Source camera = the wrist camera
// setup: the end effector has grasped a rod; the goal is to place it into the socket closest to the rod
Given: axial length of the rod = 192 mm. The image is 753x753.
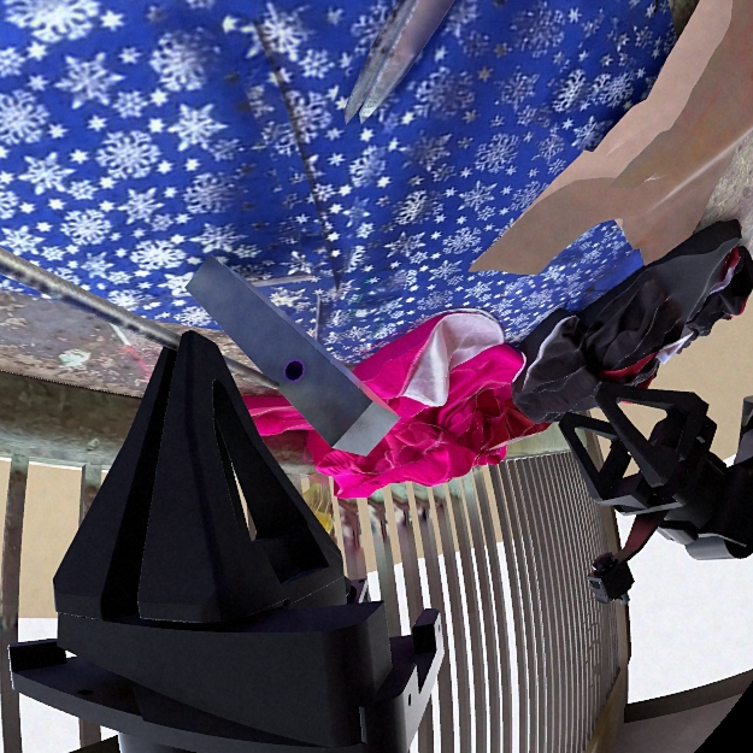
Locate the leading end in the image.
(277, 386)
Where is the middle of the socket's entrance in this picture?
(294, 370)
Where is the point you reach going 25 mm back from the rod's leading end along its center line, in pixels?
(247, 373)
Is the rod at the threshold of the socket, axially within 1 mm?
Yes
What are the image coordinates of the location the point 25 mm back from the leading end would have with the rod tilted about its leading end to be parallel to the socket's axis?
(242, 370)
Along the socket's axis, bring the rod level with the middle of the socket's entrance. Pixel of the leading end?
(278, 386)
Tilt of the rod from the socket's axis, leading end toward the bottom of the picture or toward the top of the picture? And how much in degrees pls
0°
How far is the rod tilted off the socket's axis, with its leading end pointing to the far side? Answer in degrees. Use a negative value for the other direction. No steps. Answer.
6
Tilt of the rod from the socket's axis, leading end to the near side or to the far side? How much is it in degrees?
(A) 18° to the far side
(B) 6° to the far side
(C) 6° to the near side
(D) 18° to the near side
B
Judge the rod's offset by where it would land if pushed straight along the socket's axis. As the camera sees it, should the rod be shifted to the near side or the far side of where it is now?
the near side
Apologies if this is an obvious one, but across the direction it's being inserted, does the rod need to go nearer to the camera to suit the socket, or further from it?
nearer
